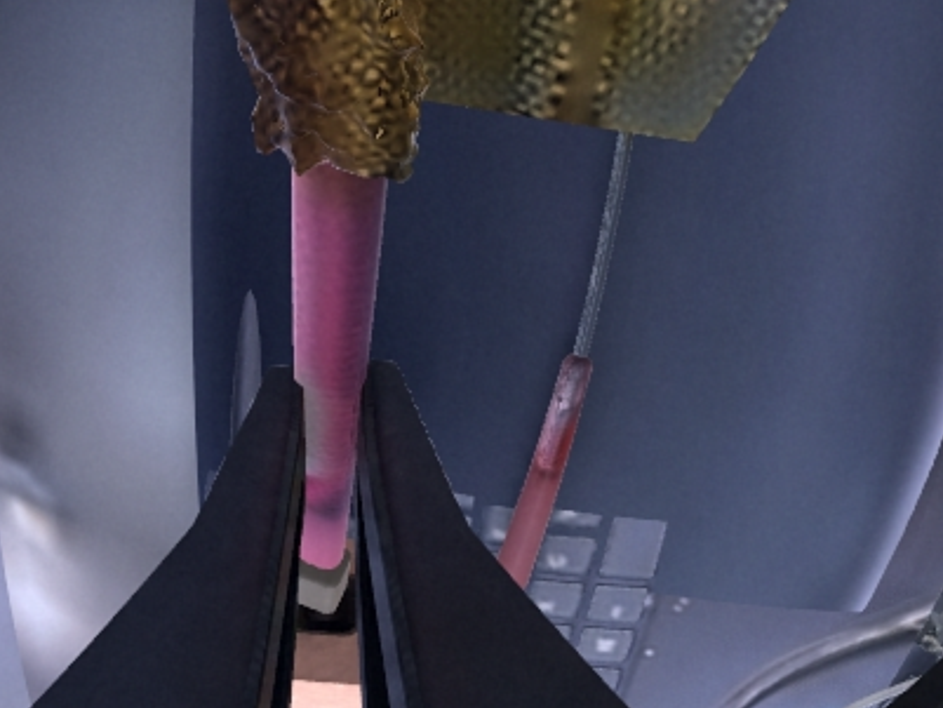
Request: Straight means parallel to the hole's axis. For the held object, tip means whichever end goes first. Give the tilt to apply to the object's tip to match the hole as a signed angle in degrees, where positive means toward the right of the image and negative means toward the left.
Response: +2.5°
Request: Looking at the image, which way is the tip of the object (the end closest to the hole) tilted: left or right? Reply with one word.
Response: left
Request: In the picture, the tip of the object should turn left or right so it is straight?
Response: right
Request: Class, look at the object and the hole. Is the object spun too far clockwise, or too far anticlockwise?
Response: clockwise
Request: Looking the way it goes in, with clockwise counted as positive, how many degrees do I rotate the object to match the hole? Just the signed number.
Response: -18.0
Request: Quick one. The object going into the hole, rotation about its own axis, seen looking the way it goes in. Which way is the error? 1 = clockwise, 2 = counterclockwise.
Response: 1
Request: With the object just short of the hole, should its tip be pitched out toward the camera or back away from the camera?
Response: Out toward the camera
